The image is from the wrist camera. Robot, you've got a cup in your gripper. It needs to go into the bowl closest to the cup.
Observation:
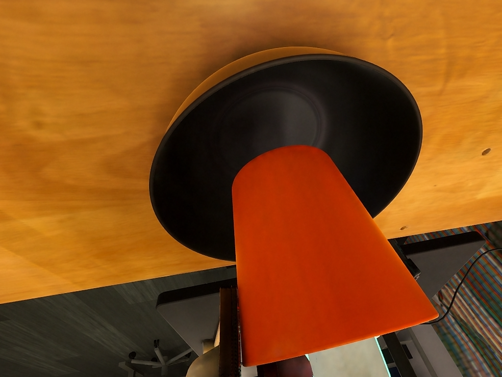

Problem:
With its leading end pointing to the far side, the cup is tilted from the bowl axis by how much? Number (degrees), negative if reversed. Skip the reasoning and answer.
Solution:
-13
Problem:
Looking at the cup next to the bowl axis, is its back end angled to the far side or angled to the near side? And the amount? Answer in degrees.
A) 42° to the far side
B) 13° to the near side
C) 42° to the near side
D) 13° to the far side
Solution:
D
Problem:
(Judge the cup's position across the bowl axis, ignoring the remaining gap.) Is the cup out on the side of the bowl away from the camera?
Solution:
No
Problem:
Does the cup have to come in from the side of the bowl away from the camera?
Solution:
No
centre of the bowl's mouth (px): [289, 194]
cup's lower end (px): [280, 175]
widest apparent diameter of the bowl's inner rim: 276 px
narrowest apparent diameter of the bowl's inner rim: 187 px
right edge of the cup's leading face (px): [326, 159]
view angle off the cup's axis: 59°
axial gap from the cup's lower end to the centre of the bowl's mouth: 6.3 mm
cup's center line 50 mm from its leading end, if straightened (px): [308, 253]
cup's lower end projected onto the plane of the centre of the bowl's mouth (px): [277, 168]
